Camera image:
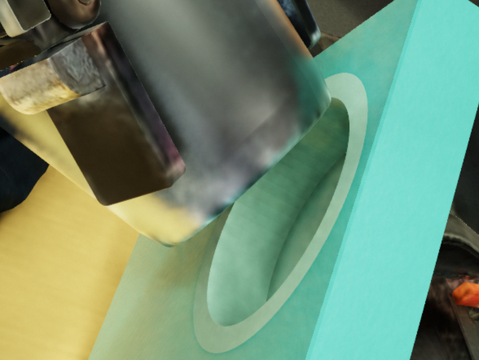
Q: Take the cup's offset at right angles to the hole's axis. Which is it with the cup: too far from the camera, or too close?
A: Too close to the camera, 5.2 mm.
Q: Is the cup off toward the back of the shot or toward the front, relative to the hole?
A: Toward the front
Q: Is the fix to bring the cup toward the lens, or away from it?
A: Away from the lens, 5.2 mm.
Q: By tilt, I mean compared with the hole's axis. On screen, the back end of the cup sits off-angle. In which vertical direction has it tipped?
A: Up
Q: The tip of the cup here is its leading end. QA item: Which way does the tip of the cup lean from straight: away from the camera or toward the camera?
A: The tip leans 12.6° toward the camera.
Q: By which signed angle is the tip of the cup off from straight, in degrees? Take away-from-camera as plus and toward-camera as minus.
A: -12.6°
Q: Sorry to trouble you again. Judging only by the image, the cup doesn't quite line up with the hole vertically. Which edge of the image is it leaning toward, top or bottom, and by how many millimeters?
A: Top, 5.1 mm
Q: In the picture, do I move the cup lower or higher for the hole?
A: Move it lower in the picture.
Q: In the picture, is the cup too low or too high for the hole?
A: It's too high in the picture.
